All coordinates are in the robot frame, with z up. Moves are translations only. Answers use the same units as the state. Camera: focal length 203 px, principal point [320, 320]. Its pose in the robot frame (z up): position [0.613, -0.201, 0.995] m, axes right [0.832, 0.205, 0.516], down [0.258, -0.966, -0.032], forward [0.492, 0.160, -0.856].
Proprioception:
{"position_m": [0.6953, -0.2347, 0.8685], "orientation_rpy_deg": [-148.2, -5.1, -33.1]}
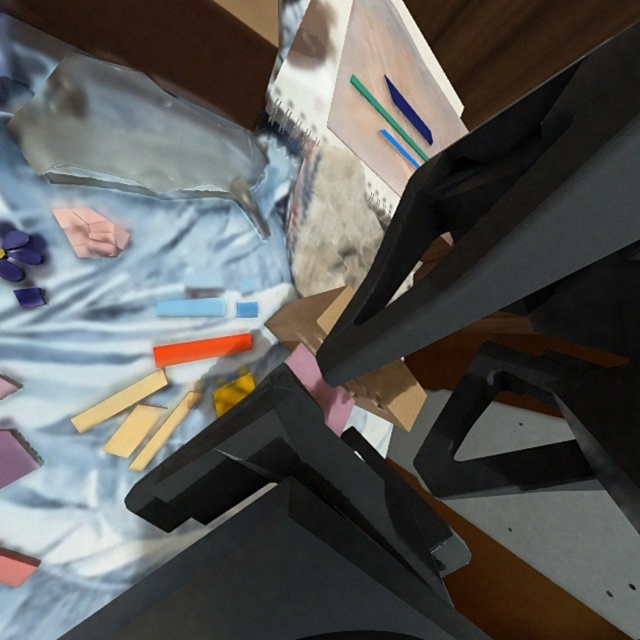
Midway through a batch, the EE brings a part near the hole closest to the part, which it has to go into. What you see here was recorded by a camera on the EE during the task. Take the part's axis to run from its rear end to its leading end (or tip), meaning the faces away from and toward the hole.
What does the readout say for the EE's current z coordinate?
0.8685 m
